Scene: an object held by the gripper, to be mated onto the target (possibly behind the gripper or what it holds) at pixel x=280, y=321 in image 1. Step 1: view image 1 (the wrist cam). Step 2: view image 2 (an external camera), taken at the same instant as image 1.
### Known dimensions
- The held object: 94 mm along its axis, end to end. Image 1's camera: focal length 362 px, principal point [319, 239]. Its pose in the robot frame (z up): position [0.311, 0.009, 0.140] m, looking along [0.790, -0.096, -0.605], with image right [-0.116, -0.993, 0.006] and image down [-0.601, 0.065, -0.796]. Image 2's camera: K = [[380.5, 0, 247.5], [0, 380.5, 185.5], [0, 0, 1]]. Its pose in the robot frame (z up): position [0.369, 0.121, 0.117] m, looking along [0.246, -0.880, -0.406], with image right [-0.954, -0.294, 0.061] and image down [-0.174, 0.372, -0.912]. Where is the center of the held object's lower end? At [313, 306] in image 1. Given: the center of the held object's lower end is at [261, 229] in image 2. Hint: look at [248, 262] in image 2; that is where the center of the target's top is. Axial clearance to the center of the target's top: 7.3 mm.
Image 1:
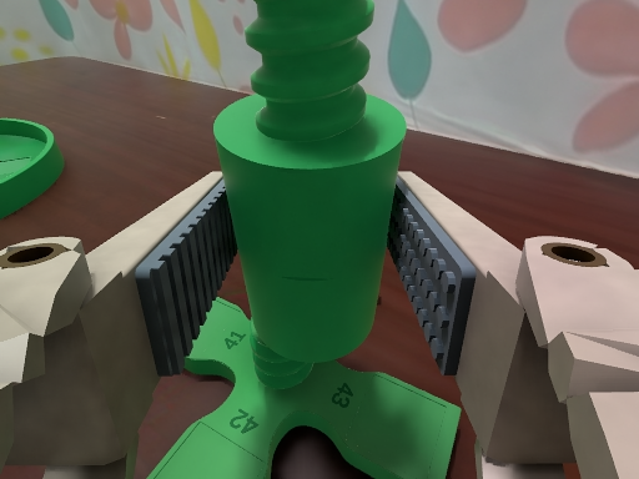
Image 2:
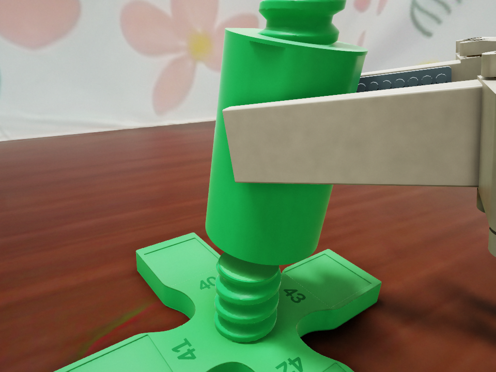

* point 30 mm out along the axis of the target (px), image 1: [274, 256]
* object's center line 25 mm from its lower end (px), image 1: [312, 255]
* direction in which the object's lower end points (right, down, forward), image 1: [0.00, 0.74, 0.67]
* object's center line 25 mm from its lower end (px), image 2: [272, 167]
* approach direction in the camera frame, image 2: [-0.06, 0.91, 0.41]
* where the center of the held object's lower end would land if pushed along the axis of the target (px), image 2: [260, 245]
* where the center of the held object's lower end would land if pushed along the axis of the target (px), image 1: [313, 320]

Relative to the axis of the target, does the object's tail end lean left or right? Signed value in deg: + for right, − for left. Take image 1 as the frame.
-1

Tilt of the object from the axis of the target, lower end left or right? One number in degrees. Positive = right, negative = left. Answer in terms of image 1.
1

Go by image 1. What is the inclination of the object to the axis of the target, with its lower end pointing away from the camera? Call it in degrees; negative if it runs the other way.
5

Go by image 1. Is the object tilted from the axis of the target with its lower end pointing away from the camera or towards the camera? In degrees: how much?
5° away
